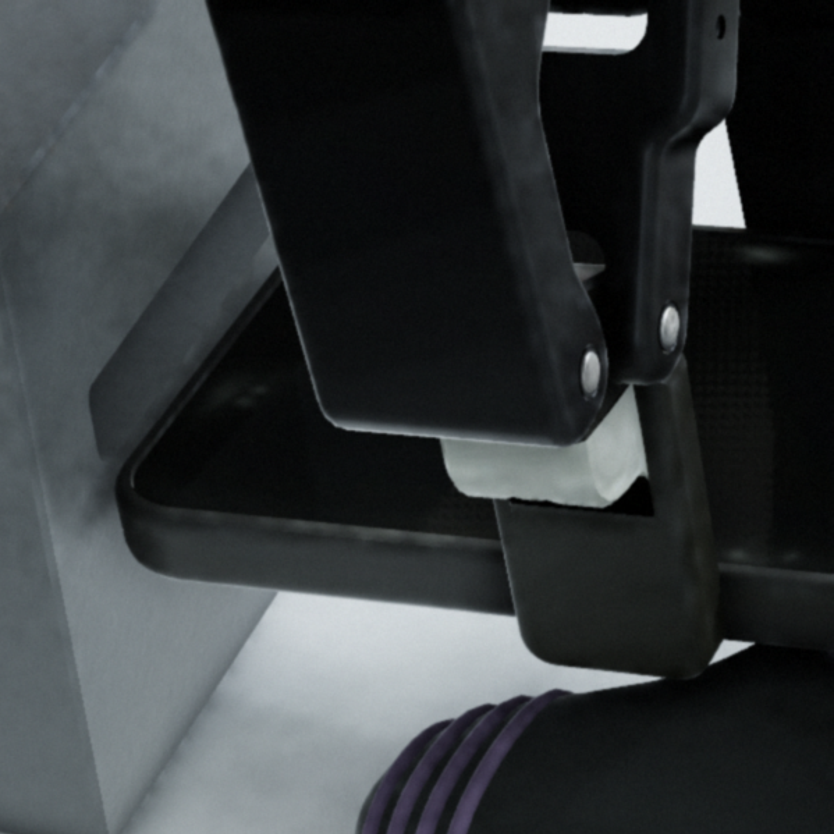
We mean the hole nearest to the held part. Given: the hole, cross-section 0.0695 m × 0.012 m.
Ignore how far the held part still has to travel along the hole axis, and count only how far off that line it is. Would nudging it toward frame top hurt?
No

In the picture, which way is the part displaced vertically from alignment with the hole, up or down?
Down

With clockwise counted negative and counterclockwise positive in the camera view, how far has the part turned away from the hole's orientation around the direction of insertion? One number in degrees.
-4°

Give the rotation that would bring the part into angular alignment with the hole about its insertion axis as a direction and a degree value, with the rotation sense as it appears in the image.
anticlockwise 4 deg

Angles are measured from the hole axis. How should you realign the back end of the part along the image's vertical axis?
Tilt it down

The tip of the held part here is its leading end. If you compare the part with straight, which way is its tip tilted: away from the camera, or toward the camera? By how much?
Away from the camera, 3 degrees

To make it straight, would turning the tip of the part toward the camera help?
Yes
